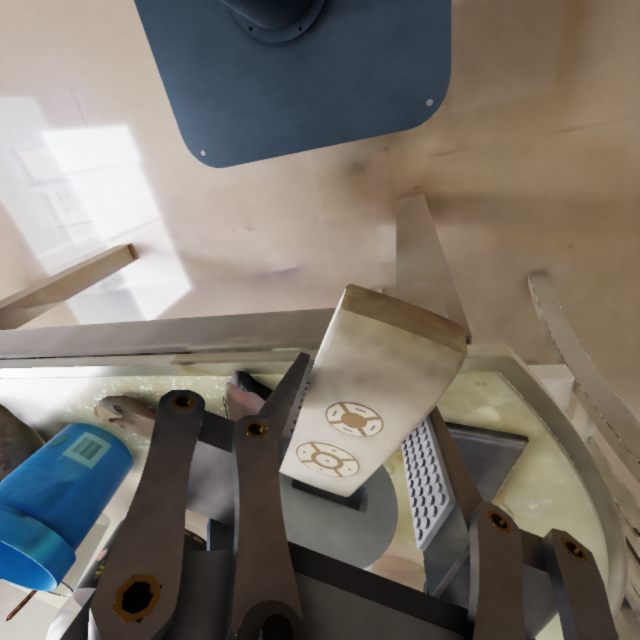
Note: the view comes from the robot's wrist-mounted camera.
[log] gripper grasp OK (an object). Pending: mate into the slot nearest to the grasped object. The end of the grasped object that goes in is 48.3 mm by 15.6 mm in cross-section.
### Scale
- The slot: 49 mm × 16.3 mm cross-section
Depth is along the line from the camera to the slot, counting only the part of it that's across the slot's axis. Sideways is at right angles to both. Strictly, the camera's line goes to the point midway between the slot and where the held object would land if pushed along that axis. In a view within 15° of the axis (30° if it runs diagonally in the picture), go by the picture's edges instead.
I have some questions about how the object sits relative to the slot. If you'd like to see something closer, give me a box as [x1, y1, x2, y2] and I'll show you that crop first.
[180, 290, 510, 620]
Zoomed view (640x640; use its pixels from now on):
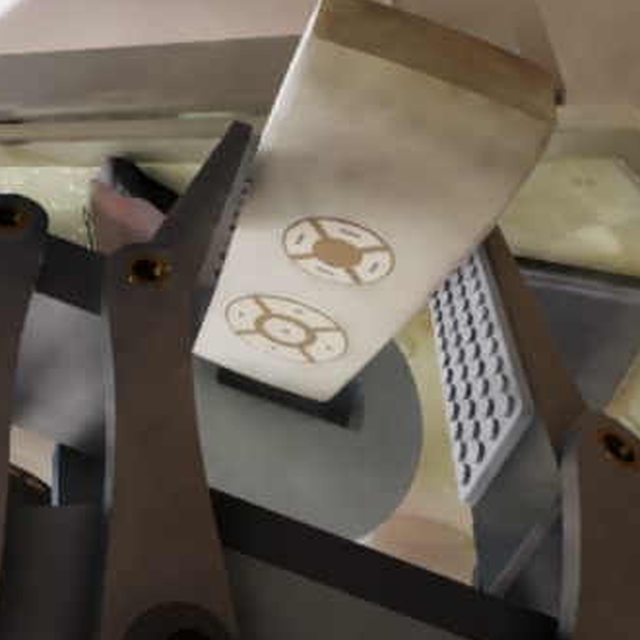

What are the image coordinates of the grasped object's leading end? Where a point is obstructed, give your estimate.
(258, 358)

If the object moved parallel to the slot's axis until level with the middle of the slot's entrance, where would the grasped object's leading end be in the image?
(250, 374)

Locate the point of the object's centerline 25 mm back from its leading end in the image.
(279, 322)

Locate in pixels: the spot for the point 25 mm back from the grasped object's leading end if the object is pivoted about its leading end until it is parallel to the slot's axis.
(279, 312)

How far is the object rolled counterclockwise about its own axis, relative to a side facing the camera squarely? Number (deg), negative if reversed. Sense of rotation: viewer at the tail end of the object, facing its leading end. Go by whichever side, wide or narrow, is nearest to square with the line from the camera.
16

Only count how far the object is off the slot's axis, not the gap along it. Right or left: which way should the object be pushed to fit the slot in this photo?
It should be pushed to the right.

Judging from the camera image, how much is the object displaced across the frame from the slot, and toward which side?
13.0 mm toward the left

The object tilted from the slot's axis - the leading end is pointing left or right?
Left

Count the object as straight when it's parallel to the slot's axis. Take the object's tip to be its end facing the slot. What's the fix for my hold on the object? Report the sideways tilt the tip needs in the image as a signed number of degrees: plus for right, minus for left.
3°

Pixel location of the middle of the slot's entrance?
(292, 383)

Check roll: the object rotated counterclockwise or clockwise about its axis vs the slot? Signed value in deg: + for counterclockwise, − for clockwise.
-1

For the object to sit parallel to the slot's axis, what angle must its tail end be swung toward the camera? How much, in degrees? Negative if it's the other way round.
-6

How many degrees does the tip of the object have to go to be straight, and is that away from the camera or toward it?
6°, toward the camera
